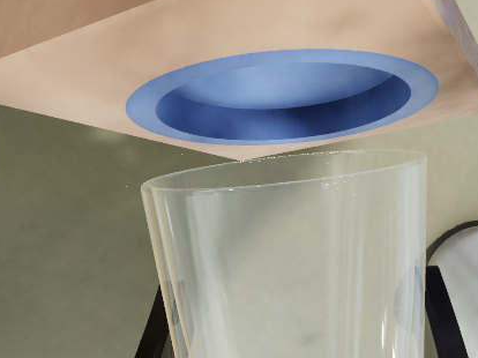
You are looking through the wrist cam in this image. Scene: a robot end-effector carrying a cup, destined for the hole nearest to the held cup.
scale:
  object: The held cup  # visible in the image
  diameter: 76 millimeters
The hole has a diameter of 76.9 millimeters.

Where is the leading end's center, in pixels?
(285, 165)
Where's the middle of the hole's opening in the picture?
(285, 110)
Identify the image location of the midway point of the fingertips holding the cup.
(301, 280)
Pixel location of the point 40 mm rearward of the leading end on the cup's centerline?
(300, 323)
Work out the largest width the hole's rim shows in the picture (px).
257 px
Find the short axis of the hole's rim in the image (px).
76 px
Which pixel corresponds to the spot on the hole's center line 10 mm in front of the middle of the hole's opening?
(287, 142)
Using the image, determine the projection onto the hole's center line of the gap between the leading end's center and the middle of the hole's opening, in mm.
18 mm
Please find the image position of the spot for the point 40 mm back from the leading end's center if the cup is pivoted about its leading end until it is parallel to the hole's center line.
(296, 336)
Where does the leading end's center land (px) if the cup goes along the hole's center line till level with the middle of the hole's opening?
(281, 101)
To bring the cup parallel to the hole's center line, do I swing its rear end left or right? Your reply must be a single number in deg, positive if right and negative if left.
-1
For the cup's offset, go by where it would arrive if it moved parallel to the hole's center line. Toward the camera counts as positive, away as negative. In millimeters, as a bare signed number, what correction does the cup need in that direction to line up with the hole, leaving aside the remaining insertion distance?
-9
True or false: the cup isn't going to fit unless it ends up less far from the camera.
False
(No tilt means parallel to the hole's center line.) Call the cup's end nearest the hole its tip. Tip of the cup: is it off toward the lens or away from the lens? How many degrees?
Toward the lens, 15°
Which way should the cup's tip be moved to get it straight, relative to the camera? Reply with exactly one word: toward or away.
away
